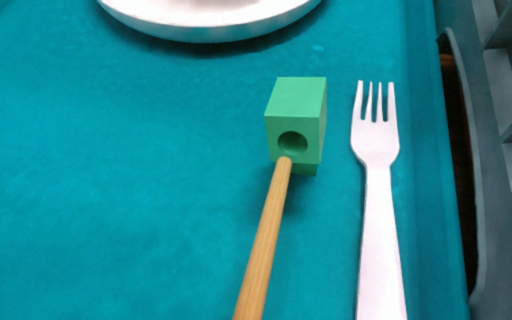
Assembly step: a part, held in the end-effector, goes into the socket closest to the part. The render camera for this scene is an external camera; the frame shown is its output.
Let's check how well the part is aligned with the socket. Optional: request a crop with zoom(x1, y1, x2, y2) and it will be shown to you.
zoom(230, 110, 350, 230)
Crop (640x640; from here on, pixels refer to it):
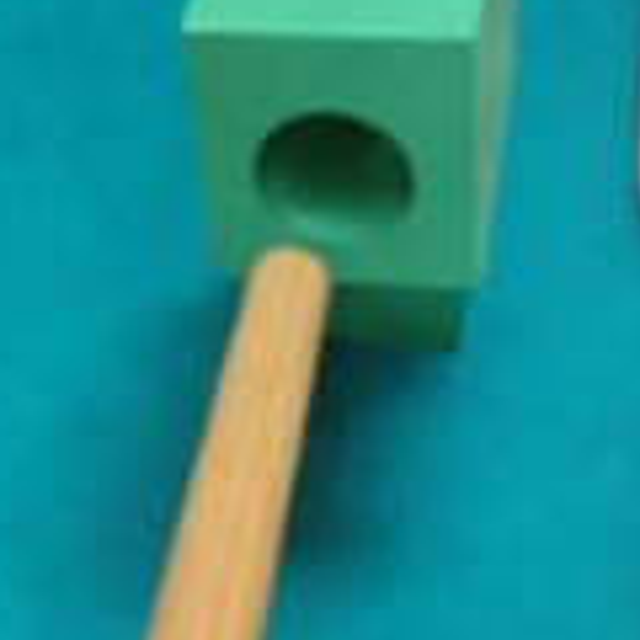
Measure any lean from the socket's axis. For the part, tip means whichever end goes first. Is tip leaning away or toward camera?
away
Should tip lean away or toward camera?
toward
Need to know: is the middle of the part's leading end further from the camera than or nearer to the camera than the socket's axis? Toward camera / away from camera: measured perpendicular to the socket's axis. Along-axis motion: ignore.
Nearer
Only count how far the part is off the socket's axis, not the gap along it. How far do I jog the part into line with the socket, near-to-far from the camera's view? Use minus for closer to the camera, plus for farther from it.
+1.6 mm
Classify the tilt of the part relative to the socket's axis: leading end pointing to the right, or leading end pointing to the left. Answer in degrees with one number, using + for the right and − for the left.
-1
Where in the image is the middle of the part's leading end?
(292, 272)
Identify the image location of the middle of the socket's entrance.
(333, 178)
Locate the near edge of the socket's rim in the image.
(349, 114)
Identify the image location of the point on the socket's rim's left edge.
(253, 158)
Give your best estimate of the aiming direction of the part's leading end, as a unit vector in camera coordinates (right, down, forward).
[0.20, -0.62, 0.76]
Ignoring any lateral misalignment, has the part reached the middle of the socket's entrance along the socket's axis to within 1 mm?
No
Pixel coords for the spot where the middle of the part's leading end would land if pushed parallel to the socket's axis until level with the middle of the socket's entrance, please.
(322, 156)
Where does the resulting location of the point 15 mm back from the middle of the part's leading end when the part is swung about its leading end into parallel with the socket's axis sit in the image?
(248, 442)
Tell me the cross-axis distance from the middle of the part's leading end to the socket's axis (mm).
1.9
